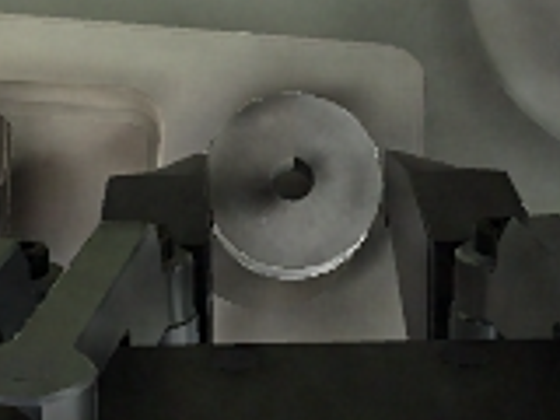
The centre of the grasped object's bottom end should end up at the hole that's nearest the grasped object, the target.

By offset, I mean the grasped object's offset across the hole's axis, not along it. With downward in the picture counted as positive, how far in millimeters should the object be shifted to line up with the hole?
+3 mm
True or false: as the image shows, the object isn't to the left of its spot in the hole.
True
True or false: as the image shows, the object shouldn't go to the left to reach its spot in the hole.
False
